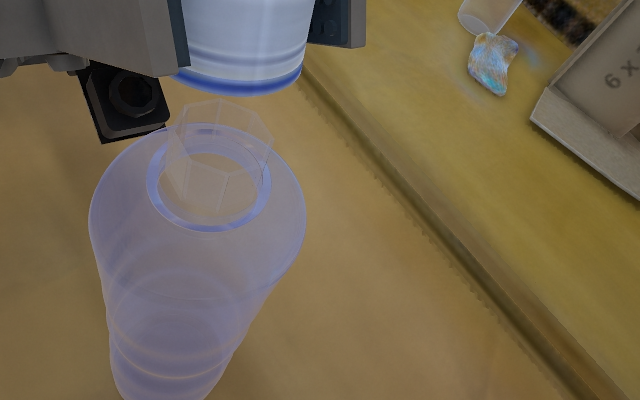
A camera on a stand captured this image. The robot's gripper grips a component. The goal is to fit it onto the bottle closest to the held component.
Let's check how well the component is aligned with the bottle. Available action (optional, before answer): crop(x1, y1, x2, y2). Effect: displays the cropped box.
crop(90, 0, 390, 300)
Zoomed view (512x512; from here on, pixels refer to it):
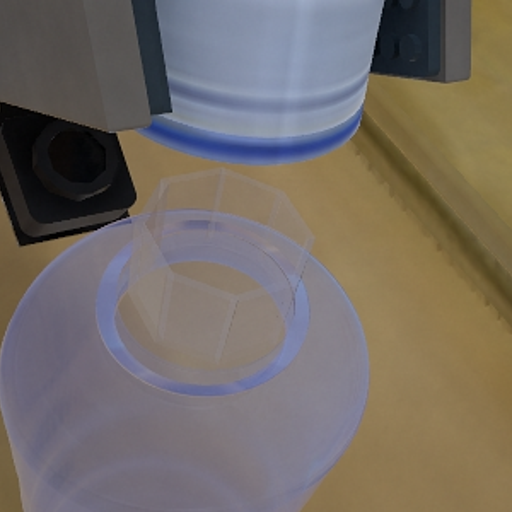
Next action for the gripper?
Tilt the component's top 6.3° to the right and 8.5° toward the viewer, pivoting on its lower end. Shift the component 4 mm to the right. Then guide it straight on.
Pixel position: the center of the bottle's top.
(229, 230)
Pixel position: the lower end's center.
(233, 92)
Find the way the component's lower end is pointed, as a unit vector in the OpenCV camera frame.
[-0.23, 0.68, 0.69]
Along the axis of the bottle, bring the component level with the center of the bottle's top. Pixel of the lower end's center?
(206, 225)
